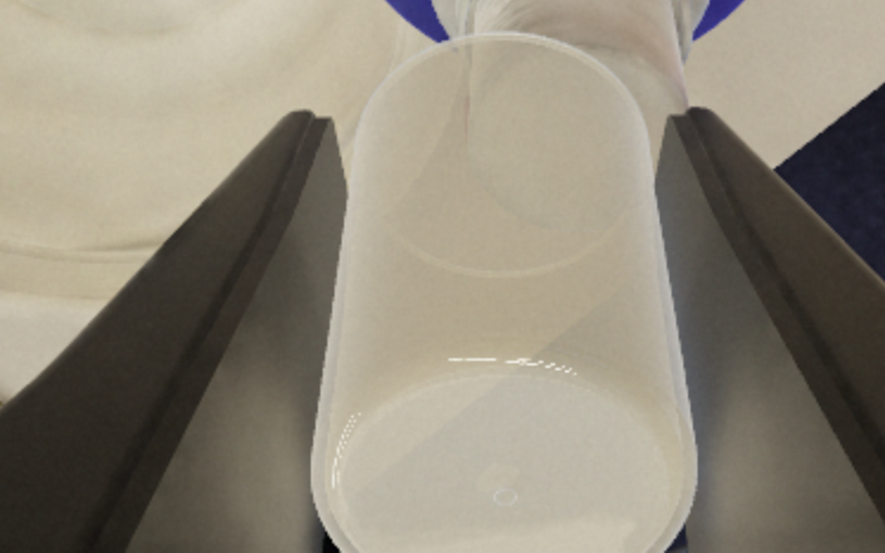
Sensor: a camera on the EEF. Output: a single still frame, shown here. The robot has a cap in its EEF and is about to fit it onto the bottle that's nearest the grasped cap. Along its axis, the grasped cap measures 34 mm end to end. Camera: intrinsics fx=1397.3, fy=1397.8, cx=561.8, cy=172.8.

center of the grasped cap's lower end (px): [502, 161]
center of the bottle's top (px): [580, 148]
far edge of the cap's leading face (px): [507, 277]
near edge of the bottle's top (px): [580, 50]
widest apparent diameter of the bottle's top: 225 px
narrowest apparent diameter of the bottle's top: 186 px
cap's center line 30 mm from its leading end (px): [504, 449]
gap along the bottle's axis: 1.6 mm
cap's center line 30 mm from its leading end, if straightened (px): [497, 460]
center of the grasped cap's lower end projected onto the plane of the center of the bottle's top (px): [502, 148]
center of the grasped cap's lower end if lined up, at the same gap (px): [581, 161]
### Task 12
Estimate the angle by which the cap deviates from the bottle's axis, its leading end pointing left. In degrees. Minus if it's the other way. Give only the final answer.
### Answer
+1
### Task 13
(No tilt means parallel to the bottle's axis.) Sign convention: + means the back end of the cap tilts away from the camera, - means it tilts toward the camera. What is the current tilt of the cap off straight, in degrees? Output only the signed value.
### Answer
-2
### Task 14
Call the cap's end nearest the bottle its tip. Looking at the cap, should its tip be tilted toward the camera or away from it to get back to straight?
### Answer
toward
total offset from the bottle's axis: 5.9 mm
